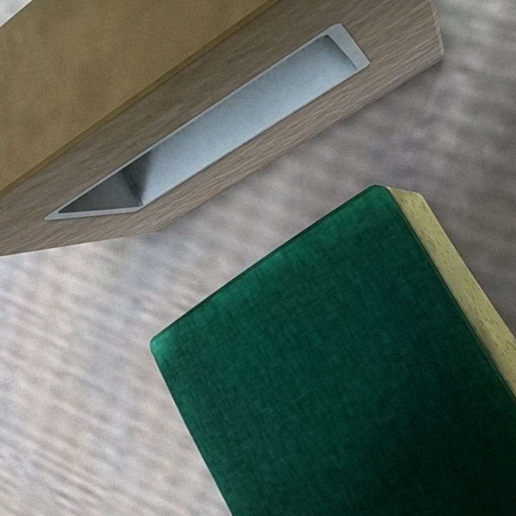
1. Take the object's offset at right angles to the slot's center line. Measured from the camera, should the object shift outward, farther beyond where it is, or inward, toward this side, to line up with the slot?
Inward

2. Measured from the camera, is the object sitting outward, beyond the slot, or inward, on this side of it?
Outward

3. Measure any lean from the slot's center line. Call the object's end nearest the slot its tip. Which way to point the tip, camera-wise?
Toward the camera.

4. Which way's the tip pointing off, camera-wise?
Away from the camera.
